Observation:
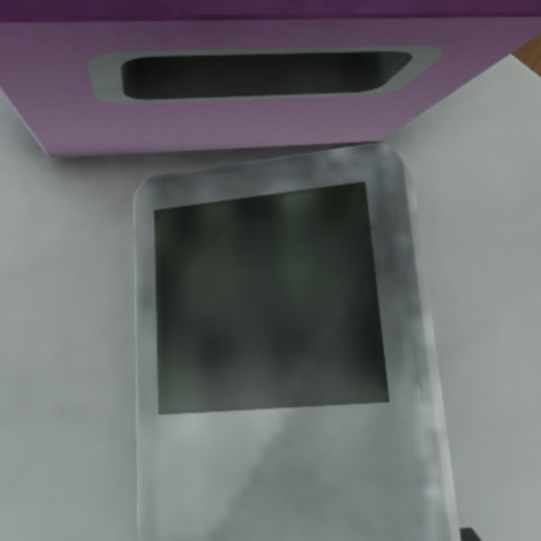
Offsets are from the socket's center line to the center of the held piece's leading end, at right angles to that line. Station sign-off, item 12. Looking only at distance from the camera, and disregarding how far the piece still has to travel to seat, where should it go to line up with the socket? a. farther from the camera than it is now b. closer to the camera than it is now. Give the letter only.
a
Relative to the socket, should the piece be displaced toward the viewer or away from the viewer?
Away from the viewer
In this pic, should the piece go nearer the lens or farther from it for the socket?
Farther
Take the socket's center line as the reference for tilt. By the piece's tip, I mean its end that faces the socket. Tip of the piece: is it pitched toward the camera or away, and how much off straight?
Away, 4°
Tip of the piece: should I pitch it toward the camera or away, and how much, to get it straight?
Toward, 4°
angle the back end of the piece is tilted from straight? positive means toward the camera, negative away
+4°
